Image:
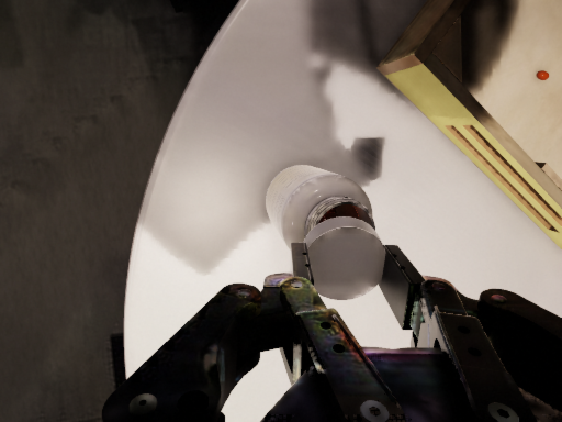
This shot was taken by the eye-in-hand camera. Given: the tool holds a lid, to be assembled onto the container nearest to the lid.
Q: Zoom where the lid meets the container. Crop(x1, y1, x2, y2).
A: crop(280, 180, 450, 350)
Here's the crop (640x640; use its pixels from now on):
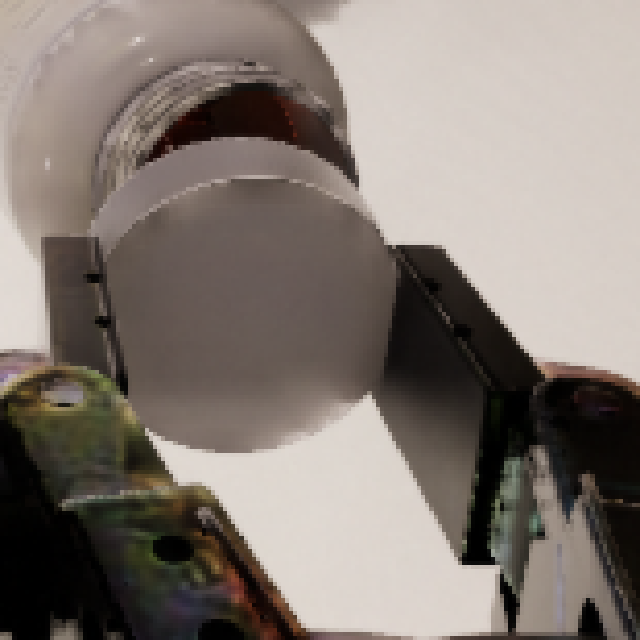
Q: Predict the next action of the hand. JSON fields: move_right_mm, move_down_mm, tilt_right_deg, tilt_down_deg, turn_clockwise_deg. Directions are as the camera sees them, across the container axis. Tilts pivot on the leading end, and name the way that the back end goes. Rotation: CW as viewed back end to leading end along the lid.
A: {"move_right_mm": 5.5, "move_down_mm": -6.2, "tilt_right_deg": 11, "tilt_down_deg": -10, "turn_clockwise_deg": 0}
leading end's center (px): (229, 277)
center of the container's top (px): (242, 206)
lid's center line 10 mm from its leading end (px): (243, 317)
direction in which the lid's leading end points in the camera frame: [-0.01, -0.39, 0.92]
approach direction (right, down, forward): [-0.19, -0.22, 0.96]
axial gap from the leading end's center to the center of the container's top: 10.3 mm
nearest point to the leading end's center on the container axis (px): (271, 229)
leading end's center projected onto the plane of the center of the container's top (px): (203, 252)
